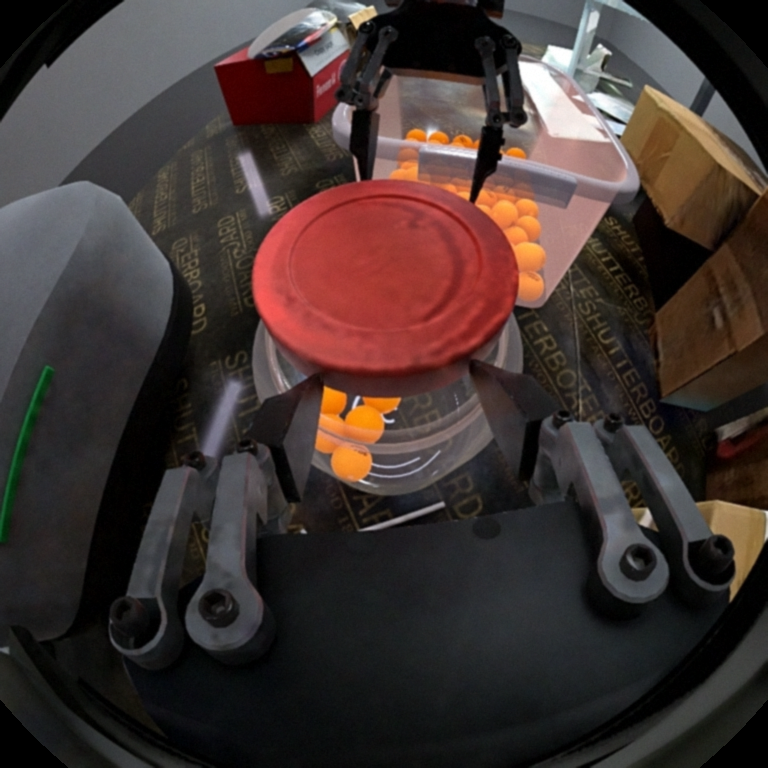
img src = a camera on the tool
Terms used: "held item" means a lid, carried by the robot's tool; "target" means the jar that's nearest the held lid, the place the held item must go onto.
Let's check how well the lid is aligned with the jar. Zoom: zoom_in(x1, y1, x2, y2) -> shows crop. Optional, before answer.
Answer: zoom_in(110, 130, 580, 600)
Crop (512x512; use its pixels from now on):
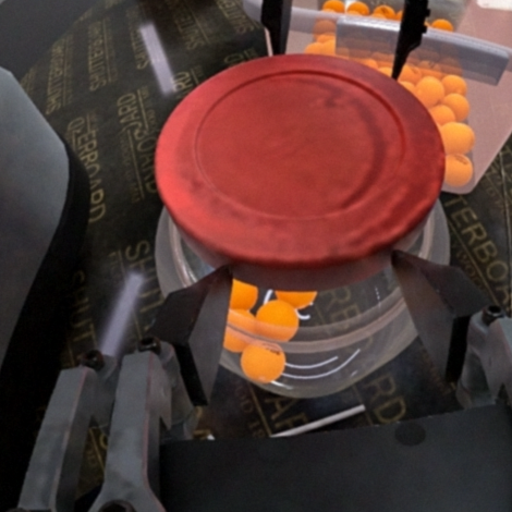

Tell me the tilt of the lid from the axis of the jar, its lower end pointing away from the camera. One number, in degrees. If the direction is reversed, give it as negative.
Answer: -2.8

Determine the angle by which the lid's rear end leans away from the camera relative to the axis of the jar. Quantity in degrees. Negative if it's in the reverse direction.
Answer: 2.8

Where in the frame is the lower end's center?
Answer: [300, 164]

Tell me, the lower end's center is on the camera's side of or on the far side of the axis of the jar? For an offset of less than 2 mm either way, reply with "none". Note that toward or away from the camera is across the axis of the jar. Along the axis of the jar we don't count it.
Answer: Far side

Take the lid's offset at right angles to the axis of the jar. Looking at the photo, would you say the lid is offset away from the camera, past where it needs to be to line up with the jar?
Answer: Yes

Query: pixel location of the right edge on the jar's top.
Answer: [432, 198]

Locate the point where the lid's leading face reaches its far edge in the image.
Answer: [296, 83]

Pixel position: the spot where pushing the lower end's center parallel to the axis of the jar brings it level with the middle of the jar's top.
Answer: [300, 185]

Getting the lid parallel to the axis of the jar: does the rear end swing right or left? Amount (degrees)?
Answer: 0.3° left

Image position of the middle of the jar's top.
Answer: [300, 199]

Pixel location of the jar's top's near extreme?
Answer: [305, 336]

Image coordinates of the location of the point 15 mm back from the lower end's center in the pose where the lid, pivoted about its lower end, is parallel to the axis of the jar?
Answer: [299, 143]

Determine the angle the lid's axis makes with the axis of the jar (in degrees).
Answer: 2.8
